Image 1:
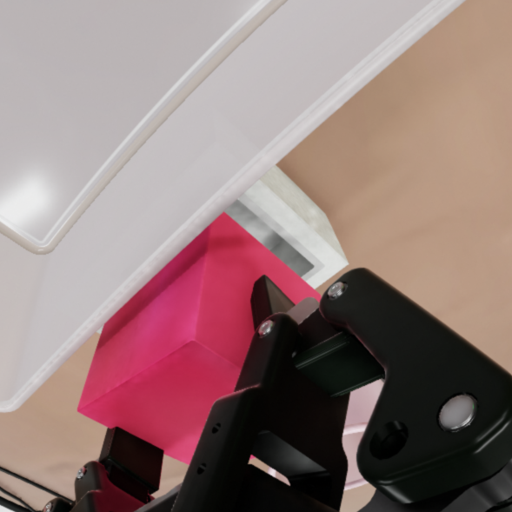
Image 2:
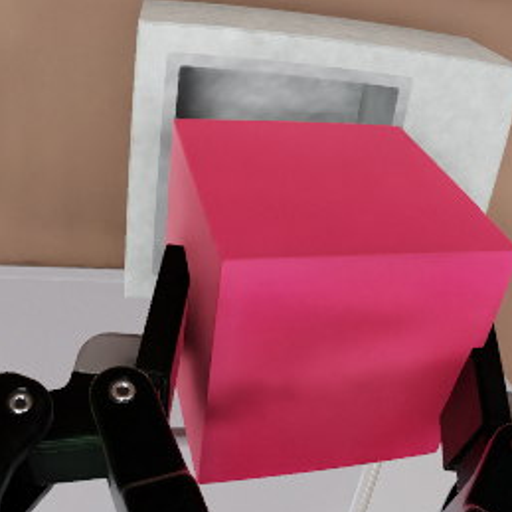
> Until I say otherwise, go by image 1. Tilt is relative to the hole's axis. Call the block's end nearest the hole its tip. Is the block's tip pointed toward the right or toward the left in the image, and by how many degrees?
Toward the right, 8°
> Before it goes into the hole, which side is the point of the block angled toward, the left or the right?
It's angled toward the right.
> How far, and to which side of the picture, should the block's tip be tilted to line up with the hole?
8° to the left
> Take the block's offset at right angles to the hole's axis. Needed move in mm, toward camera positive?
-5.6 mm
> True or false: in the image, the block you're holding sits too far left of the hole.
True
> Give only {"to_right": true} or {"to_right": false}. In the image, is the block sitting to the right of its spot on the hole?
{"to_right": false}
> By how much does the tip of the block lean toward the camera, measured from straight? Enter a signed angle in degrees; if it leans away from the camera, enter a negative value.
2°
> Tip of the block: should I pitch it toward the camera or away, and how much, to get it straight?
Away, 2°
